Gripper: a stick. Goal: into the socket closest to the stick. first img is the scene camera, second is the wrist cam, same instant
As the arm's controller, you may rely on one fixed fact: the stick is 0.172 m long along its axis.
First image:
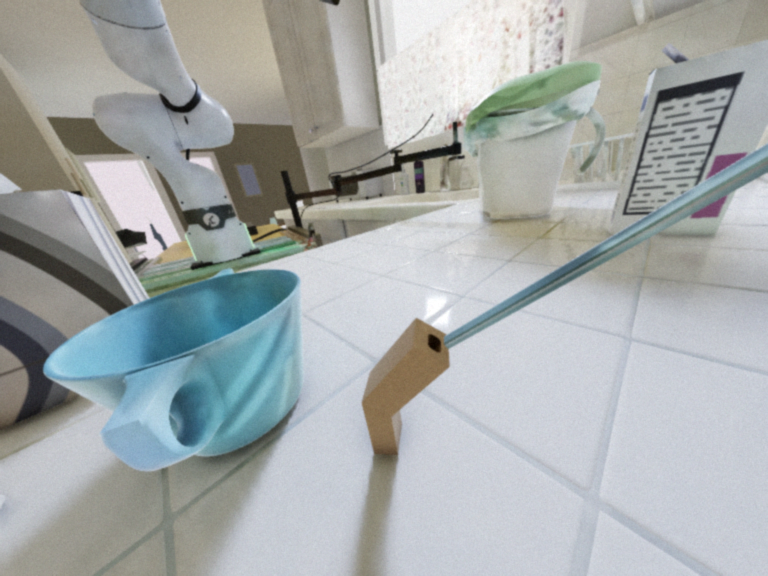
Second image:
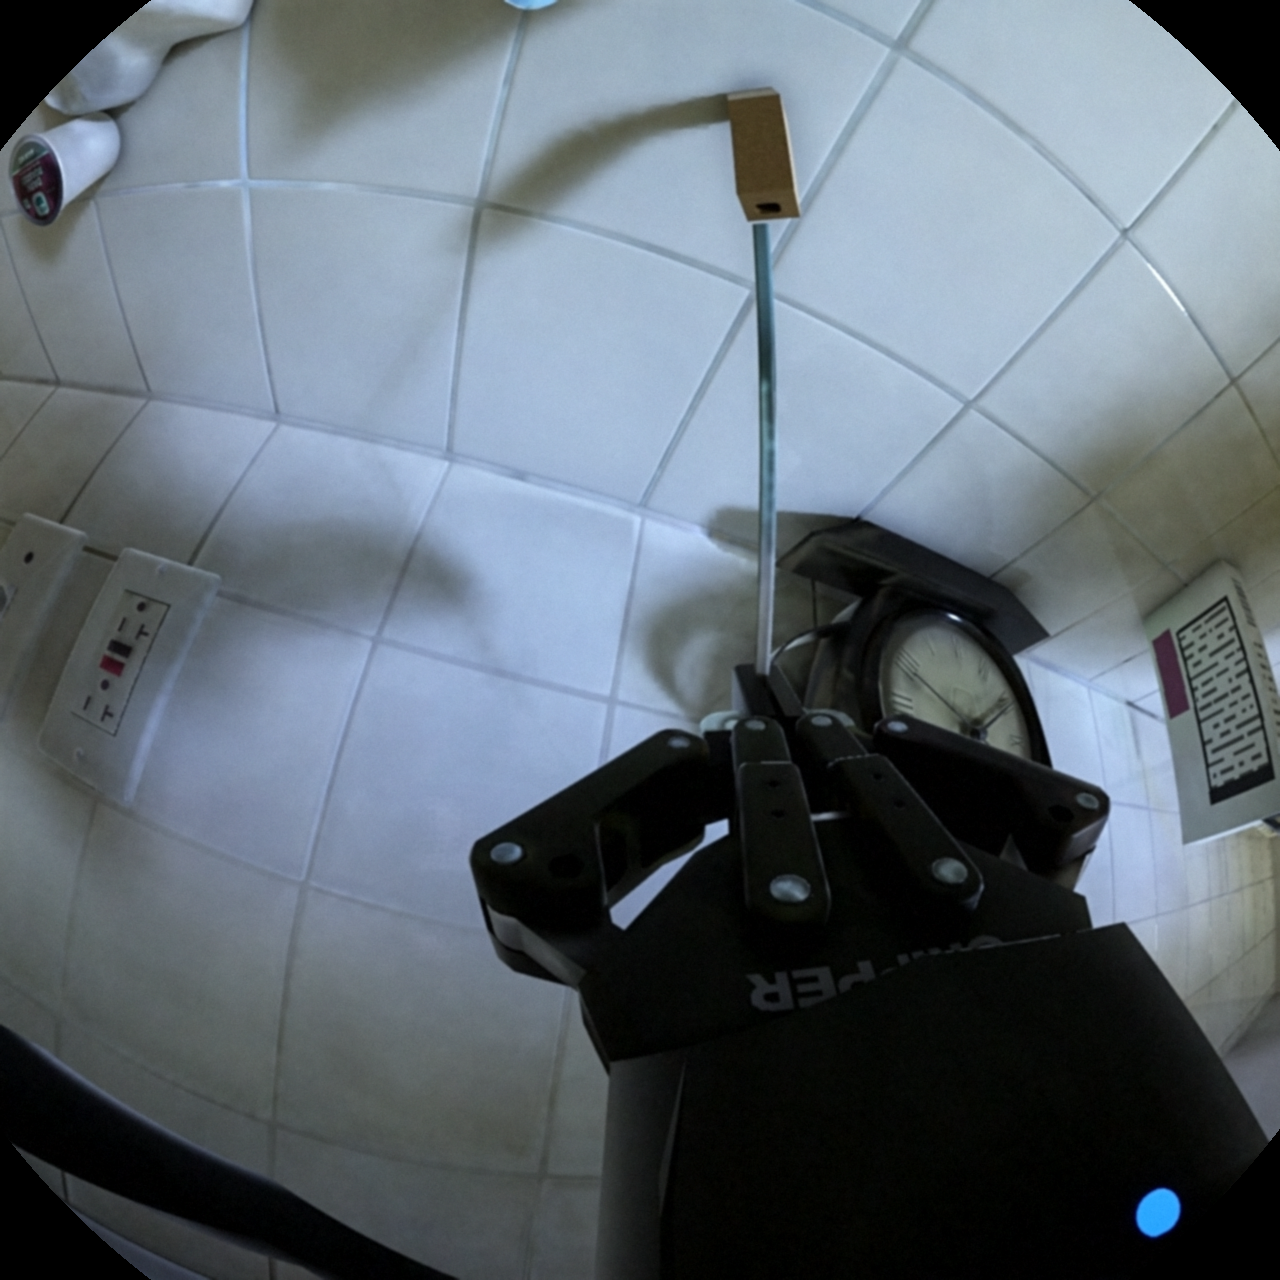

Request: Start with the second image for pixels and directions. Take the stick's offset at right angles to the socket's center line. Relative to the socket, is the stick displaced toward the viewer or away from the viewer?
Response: Away from the viewer
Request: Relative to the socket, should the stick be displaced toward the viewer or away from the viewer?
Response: Toward the viewer
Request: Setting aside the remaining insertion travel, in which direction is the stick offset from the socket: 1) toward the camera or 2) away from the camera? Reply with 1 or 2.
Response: 2
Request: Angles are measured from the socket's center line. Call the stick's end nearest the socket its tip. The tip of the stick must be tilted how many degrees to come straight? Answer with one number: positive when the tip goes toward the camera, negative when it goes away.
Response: -12.2°
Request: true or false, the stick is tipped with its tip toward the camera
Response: true
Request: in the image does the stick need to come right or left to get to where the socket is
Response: right
